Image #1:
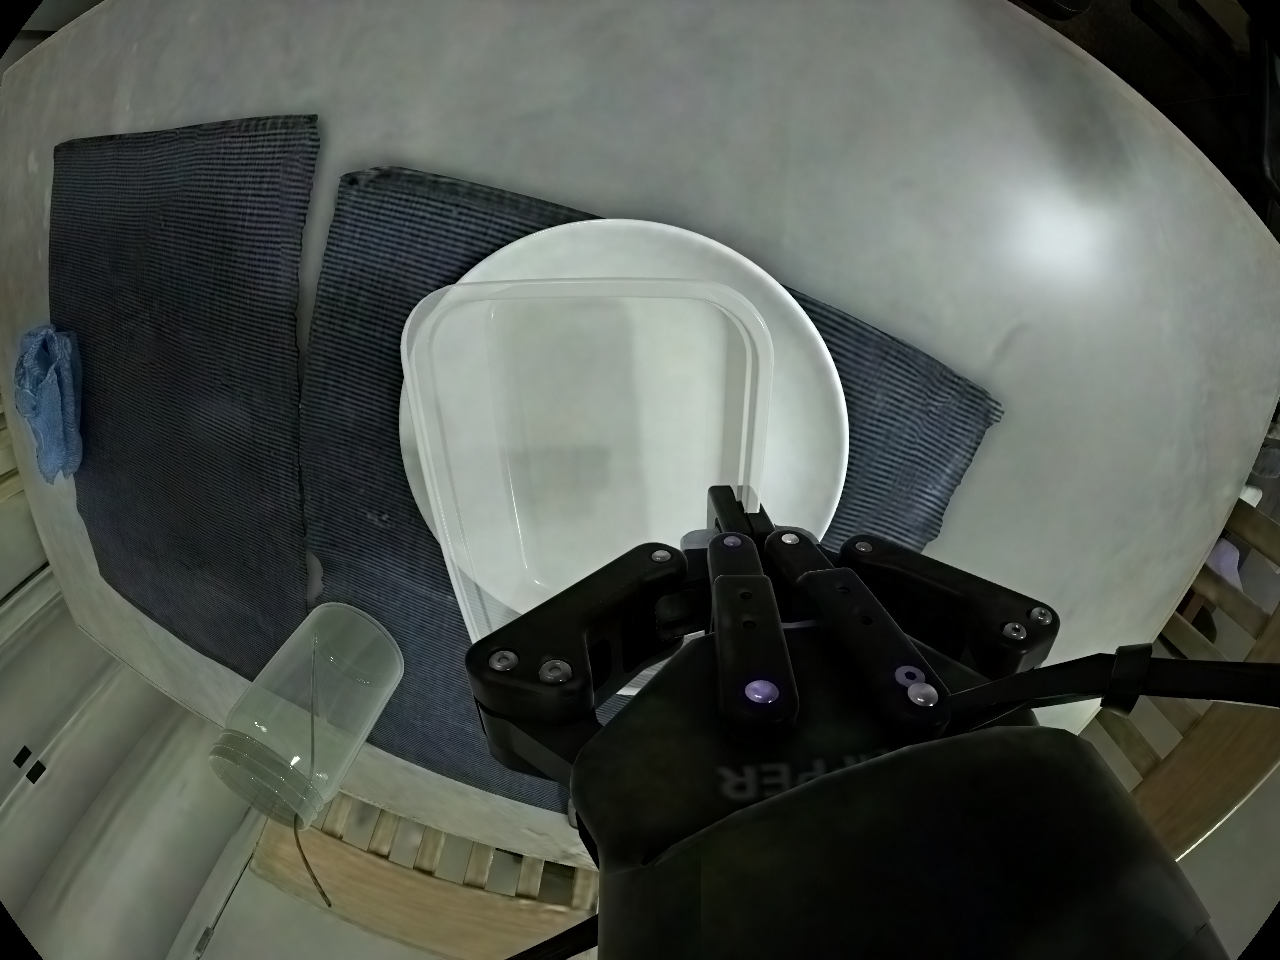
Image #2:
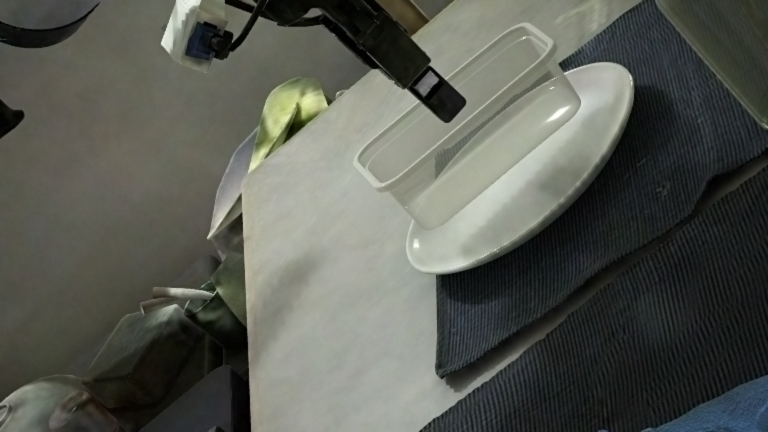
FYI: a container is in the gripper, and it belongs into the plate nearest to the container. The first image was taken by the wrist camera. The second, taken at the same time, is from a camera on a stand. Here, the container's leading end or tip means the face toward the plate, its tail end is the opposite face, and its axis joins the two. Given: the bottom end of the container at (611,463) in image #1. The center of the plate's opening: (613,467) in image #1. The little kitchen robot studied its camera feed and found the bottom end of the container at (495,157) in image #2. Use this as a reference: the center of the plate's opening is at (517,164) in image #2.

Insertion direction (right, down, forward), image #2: [0.65, 0.67, 0.35]
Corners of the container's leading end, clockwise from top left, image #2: (404,206), (553,83), (589,106), (433,235)
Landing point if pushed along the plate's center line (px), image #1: (616,449)
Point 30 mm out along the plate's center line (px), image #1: (602,501)
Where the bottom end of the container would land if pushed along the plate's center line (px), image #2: (508,172)
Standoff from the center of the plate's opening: 1.47 cm
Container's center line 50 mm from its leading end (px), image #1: (591,543)
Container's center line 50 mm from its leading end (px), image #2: (451,102)
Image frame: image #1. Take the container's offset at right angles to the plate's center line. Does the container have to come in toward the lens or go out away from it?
out
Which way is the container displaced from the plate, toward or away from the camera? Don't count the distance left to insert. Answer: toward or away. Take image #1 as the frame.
toward
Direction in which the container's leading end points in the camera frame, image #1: [0.08, -0.50, 0.86]
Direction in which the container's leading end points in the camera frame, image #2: [0.59, 0.73, 0.33]
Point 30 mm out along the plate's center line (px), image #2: (489,134)
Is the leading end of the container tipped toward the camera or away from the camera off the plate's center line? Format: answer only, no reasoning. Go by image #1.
Toward
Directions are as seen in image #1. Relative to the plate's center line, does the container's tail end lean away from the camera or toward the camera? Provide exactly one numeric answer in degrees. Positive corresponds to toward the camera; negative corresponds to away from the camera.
-4.2
